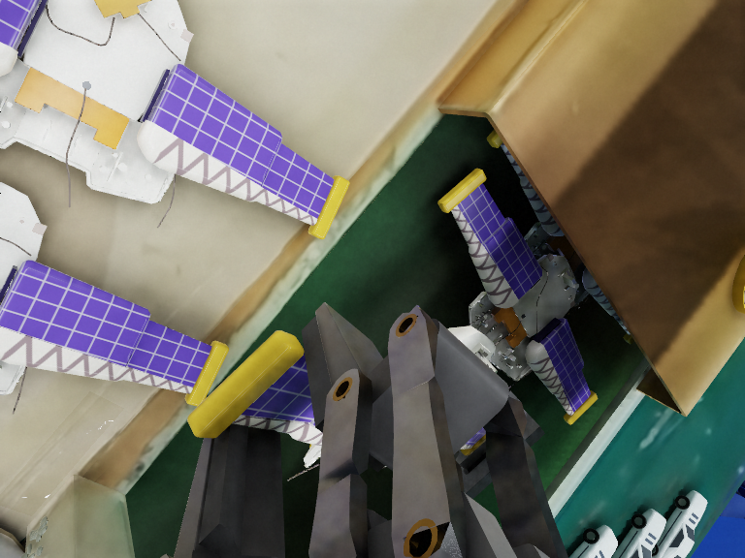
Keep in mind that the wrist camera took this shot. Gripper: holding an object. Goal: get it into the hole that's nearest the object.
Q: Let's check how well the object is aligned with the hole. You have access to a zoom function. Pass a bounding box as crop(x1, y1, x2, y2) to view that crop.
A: crop(430, 360, 550, 480)
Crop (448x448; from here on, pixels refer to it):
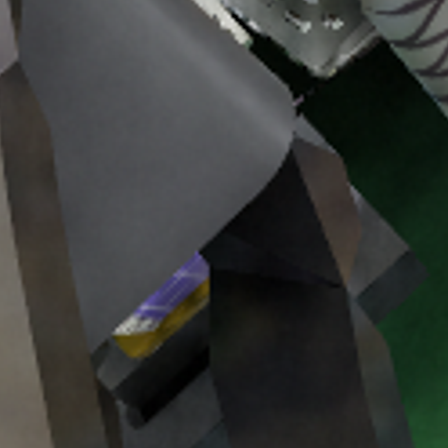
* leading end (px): (202,281)
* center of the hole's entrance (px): (194,347)
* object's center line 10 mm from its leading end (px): (190,278)
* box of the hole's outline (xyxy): [106, 262, 283, 433]
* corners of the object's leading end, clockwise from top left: (117,329), (262,200), (290,232), (142,362)
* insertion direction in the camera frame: [0.39, 0.41, 0.82]
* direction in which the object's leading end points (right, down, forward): [0.42, 0.30, 0.85]
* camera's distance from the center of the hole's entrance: 44.8 cm
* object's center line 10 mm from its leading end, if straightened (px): (191,272)
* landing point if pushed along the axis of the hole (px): (219,294)
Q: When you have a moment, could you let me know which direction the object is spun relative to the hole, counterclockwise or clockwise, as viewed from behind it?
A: Clockwise
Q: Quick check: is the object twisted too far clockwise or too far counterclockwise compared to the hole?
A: clockwise
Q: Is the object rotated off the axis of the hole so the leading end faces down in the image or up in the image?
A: up
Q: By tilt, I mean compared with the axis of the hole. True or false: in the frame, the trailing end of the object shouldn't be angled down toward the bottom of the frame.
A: True
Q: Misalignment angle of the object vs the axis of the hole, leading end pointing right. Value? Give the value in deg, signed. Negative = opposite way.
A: +2
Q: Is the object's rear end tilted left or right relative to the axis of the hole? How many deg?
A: 2° left
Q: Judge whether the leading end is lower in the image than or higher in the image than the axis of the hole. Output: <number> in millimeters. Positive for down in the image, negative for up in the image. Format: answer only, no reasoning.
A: -10.3
